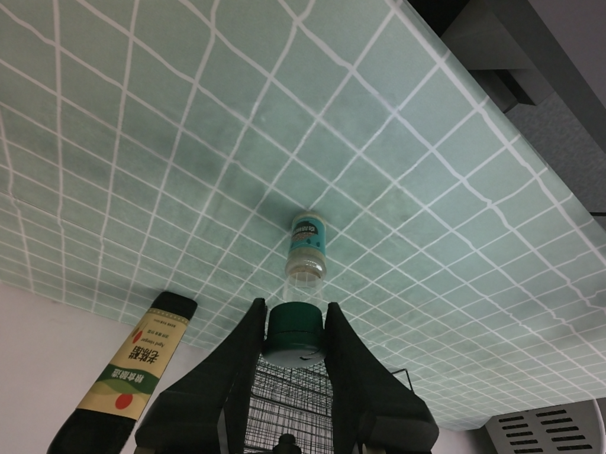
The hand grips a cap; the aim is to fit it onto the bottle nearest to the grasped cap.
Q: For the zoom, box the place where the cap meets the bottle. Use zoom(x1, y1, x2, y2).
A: zoom(220, 210, 400, 390)
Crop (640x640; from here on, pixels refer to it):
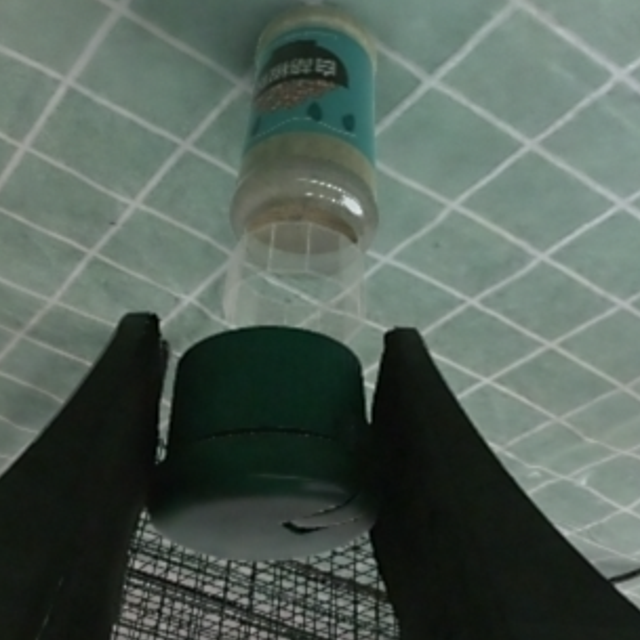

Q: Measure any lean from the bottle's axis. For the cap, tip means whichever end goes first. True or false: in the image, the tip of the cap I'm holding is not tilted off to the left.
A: False

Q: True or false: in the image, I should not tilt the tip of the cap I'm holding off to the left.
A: True

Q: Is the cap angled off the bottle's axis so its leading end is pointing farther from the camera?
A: No

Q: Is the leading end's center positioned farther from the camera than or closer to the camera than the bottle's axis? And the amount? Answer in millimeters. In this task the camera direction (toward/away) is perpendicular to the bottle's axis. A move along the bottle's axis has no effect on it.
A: Closer, 16.6 mm

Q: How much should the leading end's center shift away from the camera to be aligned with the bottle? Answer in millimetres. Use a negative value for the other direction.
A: 16.6

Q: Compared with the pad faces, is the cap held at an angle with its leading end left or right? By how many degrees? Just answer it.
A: Left, 1°

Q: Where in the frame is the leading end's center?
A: [269, 373]

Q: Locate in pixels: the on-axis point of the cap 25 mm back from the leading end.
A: [266, 532]

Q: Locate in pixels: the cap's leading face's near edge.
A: [273, 324]

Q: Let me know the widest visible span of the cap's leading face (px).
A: 187 px

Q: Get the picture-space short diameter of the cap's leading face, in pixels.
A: 91 px

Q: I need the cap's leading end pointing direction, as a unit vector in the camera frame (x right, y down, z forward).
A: [-0.01, -0.65, 0.76]

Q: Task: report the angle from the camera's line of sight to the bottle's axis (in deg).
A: 56°

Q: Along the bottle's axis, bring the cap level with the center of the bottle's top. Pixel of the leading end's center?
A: [280, 264]

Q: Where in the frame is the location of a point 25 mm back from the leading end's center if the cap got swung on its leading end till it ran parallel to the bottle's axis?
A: [253, 527]

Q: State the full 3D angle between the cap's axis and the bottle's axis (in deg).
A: 6°
